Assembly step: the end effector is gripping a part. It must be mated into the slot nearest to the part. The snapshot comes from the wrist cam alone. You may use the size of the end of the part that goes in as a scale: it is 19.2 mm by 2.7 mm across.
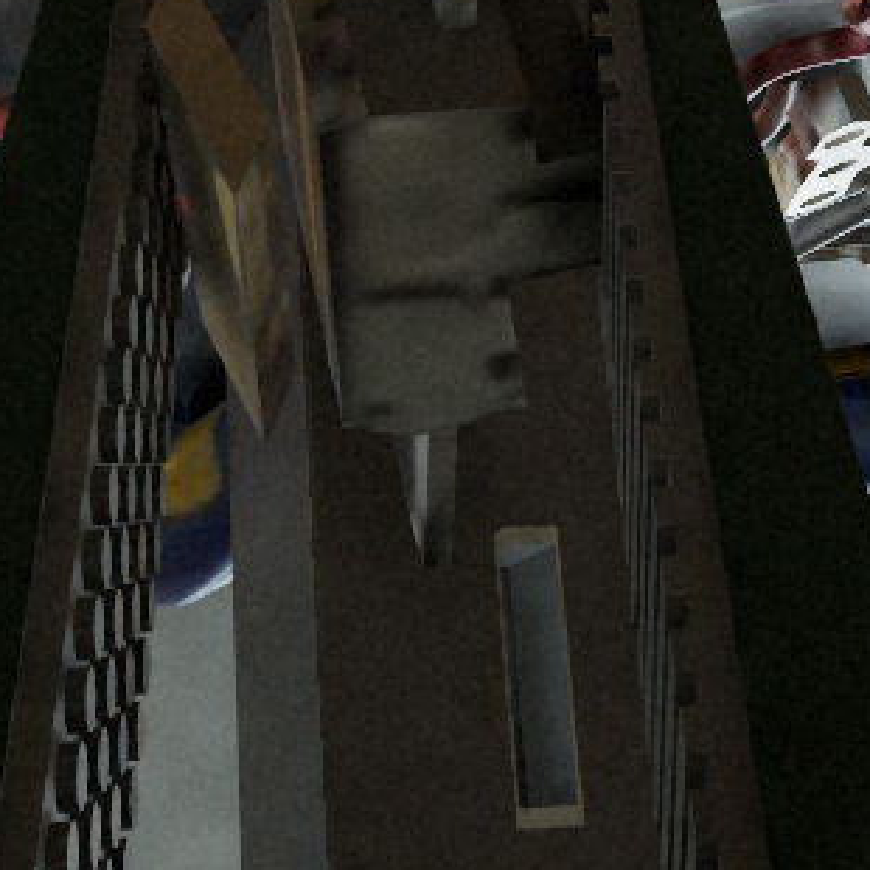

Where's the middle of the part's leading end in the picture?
(413, 470)
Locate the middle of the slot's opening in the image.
(537, 672)
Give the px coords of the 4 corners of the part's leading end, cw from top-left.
(377, 382), (403, 377), (451, 564), (423, 570)
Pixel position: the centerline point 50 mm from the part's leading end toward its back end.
(405, 71)
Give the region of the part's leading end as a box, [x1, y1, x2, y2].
[377, 377, 451, 570]
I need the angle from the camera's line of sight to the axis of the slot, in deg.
19 deg
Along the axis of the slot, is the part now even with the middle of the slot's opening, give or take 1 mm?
No
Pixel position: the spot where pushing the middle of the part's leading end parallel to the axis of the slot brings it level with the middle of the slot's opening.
(377, 495)
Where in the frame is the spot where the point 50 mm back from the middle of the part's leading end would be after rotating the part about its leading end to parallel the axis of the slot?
(608, 331)
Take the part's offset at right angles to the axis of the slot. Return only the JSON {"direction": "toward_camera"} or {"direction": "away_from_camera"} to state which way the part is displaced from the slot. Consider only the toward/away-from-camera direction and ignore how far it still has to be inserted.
{"direction": "toward_camera"}
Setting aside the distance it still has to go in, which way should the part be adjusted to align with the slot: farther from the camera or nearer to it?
Farther
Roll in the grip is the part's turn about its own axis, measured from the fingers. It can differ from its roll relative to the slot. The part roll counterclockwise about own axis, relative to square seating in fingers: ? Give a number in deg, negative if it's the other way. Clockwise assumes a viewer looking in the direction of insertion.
11
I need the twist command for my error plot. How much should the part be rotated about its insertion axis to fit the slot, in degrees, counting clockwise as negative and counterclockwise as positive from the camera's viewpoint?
-5°
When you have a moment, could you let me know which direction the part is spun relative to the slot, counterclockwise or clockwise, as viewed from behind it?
Counterclockwise
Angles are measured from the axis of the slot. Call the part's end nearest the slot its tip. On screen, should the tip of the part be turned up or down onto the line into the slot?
up
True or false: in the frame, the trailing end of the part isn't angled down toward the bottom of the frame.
True
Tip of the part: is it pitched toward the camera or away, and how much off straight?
Away, 4°
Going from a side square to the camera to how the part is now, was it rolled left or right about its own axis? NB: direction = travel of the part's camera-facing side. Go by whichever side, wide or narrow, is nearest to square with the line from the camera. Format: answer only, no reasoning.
Right
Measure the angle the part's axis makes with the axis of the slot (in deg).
27 deg
